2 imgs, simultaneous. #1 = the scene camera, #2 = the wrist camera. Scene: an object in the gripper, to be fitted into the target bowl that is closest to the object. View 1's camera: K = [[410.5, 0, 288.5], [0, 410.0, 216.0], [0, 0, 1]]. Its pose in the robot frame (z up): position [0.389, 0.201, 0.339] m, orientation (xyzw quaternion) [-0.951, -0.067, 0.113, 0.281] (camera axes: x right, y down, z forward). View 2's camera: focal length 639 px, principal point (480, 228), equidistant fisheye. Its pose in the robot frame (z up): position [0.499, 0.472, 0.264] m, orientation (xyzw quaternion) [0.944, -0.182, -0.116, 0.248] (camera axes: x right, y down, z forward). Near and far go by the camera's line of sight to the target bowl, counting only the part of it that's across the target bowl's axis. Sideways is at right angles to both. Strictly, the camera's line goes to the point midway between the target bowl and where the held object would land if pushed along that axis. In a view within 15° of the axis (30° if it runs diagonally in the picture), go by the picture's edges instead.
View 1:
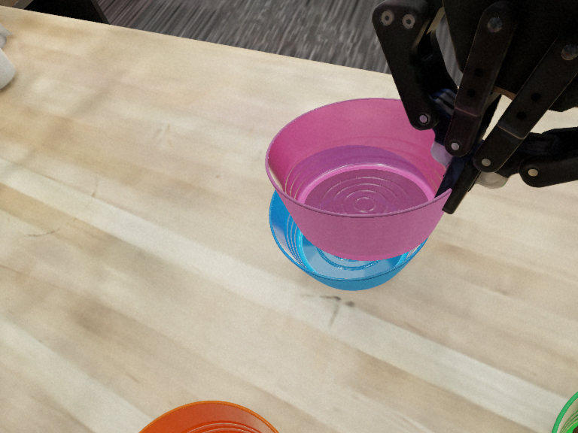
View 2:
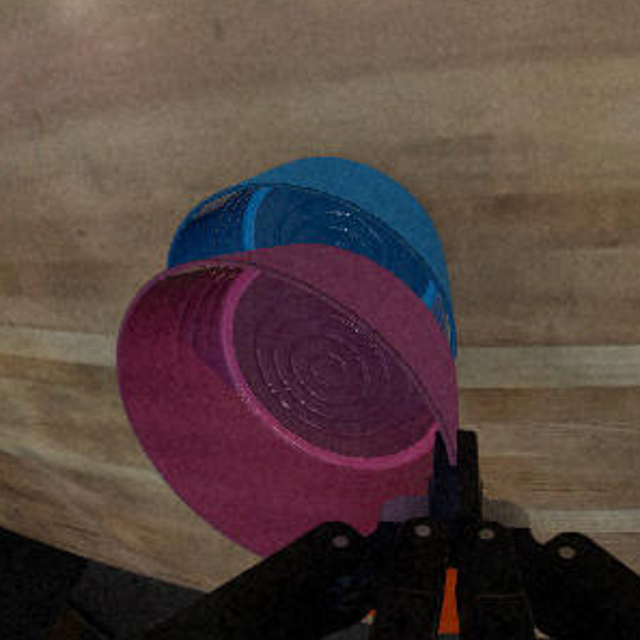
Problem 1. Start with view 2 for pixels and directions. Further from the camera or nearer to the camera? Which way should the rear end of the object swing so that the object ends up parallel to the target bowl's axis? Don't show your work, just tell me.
further
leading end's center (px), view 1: (364, 208)
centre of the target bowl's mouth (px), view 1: (349, 205)
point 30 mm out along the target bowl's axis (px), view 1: (347, 179)
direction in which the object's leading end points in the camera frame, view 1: [0.14, 0.72, 0.68]
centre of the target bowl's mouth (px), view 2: (302, 325)
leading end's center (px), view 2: (332, 364)
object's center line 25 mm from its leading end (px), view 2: (301, 402)
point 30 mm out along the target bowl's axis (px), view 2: (273, 379)
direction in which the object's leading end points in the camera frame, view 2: [0.22, -0.33, 0.92]
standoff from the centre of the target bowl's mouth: 13.9 mm
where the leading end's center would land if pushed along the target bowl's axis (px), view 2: (343, 339)
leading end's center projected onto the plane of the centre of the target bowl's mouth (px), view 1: (365, 219)
